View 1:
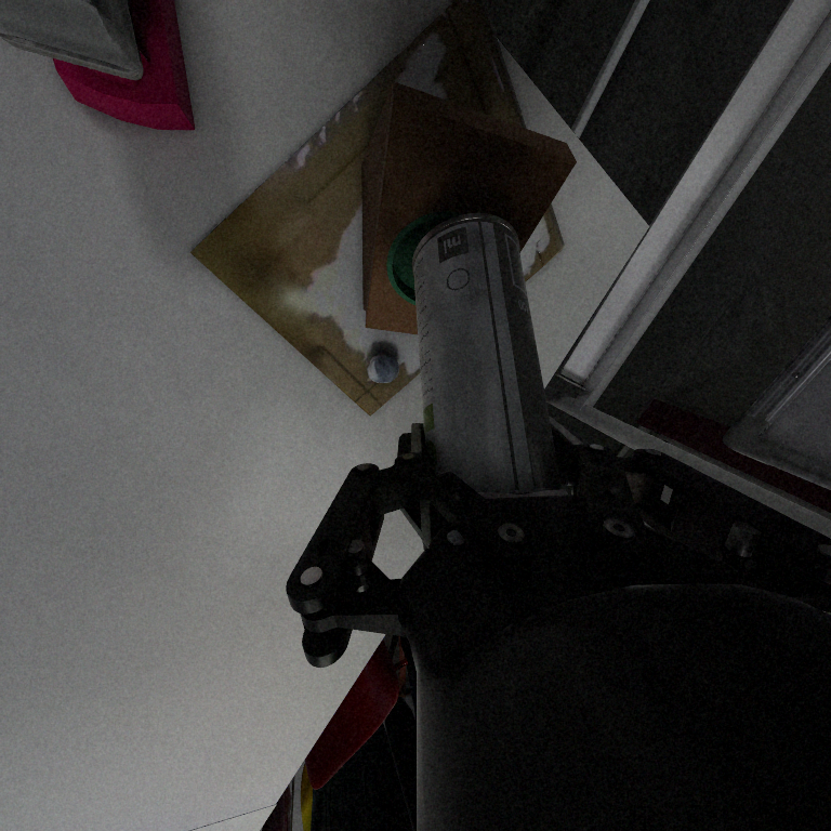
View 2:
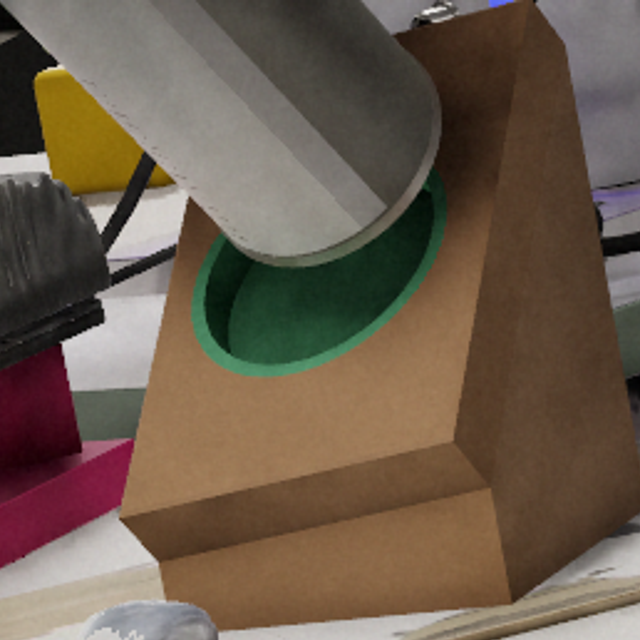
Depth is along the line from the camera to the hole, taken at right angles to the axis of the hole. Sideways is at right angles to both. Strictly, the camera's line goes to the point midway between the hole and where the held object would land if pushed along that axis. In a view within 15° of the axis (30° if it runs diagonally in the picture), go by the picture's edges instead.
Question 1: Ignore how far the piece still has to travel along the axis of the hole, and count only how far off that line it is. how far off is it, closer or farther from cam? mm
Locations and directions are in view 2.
farther, 10 mm
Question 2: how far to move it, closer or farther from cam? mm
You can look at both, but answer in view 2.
closer, 10 mm
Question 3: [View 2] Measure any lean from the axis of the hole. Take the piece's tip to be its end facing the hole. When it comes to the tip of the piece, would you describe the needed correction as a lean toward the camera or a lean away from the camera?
Toward
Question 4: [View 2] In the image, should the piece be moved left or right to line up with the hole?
Left
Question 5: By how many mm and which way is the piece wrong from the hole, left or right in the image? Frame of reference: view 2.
18 mm right
